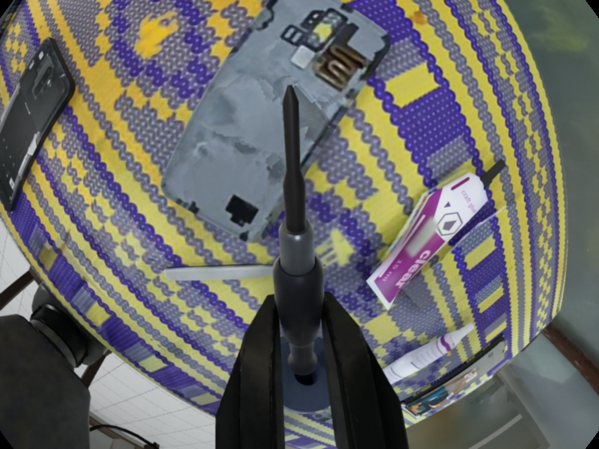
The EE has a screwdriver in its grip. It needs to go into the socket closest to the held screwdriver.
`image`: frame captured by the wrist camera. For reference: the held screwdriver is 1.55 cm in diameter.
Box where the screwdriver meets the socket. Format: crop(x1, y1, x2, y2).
crop(230, 330, 330, 430)
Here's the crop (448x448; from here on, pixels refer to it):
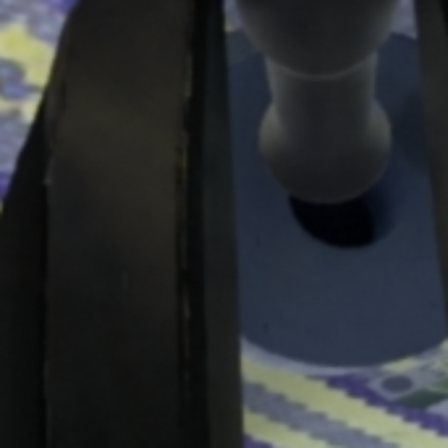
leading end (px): [325, 144]
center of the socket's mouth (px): [348, 192]
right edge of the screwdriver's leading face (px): [390, 143]
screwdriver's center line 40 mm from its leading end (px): [320, 35]
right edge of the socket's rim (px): [407, 192]
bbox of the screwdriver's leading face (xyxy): [261, 86, 390, 204]
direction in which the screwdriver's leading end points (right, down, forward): [0.02, 0.72, 0.69]
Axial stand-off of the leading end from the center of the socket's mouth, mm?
Can't tell exactly from nearly end-on: probably 10 to 27 mm. A look from the side would settle it.
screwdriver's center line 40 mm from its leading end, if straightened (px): [371, 43]
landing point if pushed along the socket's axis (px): [309, 178]
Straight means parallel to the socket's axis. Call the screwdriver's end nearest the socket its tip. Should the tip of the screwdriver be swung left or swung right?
It should be swung left.
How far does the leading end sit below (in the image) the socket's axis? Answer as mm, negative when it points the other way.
-2
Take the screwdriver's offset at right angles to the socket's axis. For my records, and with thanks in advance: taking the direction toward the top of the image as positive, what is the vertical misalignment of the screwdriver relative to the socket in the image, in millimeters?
+2 mm
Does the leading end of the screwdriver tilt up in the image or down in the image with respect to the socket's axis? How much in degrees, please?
down, 1°
